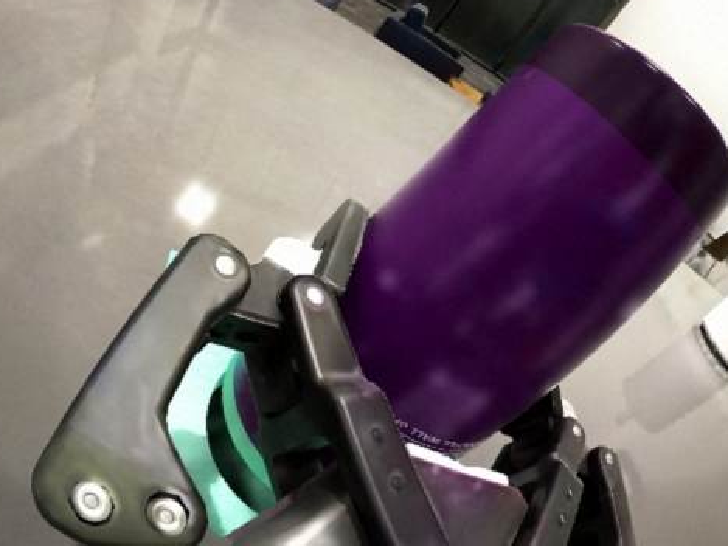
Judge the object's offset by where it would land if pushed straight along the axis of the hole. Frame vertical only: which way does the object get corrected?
Toward the bottom
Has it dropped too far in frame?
No
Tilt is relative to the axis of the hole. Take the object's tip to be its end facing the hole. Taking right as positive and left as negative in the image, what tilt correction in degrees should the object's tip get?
8°
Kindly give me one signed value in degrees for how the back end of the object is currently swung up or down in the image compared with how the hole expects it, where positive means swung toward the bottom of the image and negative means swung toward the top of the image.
-9°
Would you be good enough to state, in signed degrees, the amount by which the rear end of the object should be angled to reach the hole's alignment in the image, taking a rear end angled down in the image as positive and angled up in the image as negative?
+9°
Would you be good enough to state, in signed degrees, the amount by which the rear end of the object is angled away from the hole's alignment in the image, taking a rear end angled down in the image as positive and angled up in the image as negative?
-9°
